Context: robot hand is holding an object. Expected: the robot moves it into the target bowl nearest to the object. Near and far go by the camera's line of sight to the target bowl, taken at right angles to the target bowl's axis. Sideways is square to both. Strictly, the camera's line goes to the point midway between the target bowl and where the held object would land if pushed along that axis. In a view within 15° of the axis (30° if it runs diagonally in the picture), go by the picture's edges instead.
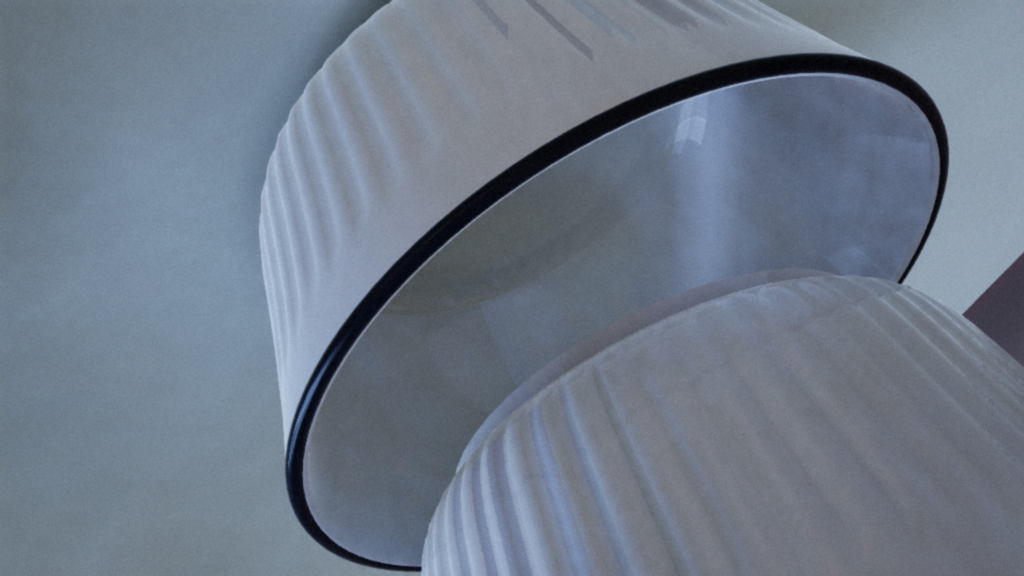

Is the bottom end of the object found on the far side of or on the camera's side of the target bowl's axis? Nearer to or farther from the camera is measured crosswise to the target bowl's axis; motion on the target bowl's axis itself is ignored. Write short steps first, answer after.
Leading end at [663, 412], target bowl at [639, 358]
Gap along the axis ≈ 5.2 mm
Pushed straight in, it lands at [647, 387]
Its miss has a component of 28.7 px away from the camera
Scale that way ≈ 2.76 px/mm
Offset = 28.7 / 2.76 = 10.4 mm
So: far side

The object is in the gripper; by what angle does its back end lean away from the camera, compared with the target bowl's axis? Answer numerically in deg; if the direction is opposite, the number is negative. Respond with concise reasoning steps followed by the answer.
Leading end at [663, 412]
20 mm back along its center line: [721, 522]
If it were straight, that would be at [732, 515]
The difference has a component of 0.6 px away from the camera
At about 2.11 px/mm, that's 0.6 / 2.11 = 0.3 mm
Its back end leans asin(0.3 / 20) = 1° that way, so its leading end points towards the camera
So: 1
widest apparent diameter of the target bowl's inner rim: 722 px
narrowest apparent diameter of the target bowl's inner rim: 330 px
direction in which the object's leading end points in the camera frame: [-0.37, -0.77, 0.52]
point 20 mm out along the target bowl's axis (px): [709, 461]
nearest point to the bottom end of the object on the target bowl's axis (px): [657, 383]
